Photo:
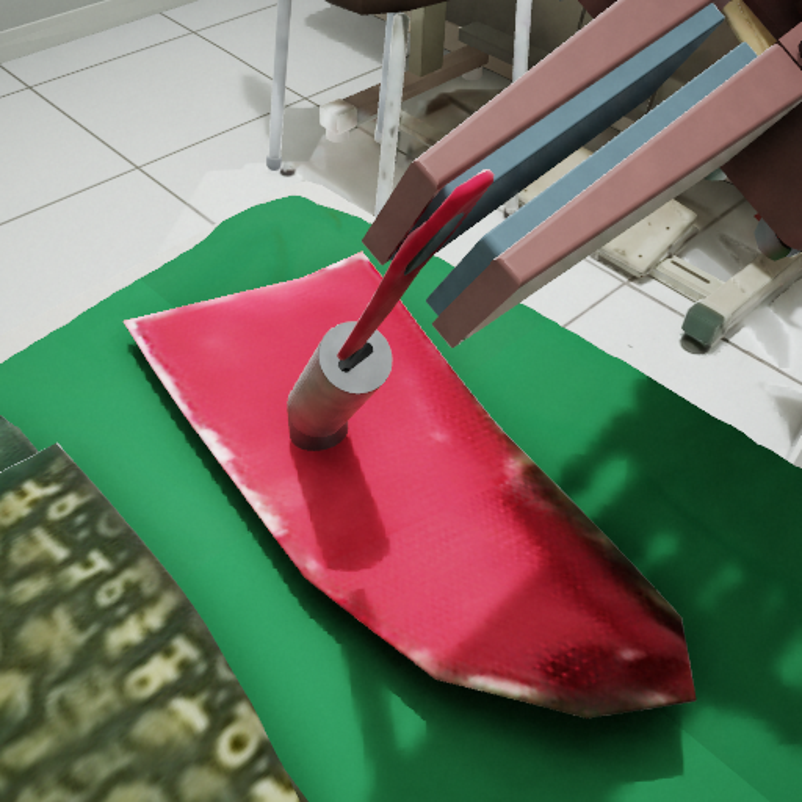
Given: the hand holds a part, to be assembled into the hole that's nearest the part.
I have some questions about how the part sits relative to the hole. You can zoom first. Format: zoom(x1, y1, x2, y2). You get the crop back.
zoom(220, 290, 380, 450)
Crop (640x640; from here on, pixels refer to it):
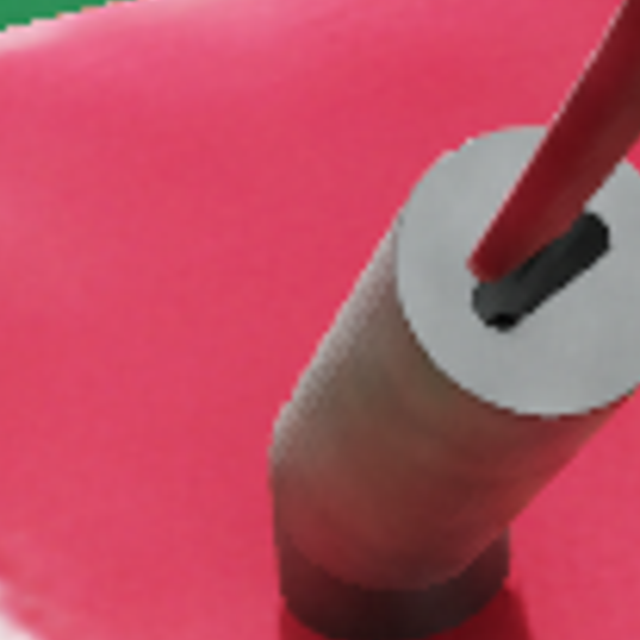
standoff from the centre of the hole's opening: 10.5 mm
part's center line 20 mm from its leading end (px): [617, 102]

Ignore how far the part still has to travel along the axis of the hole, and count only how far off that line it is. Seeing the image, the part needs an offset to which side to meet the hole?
The right

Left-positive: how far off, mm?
3.6 mm

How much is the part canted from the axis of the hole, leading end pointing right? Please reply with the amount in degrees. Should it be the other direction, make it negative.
0.4
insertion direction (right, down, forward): [-0.26, 0.24, 0.94]

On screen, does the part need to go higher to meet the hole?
Yes

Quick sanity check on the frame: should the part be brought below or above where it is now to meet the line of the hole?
Above
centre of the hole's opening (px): [542, 269]

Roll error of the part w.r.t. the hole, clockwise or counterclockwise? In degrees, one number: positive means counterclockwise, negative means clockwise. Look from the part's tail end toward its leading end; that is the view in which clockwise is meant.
0.0
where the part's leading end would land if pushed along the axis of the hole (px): [469, 311]
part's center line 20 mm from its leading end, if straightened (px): [620, 100]
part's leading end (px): [515, 247]
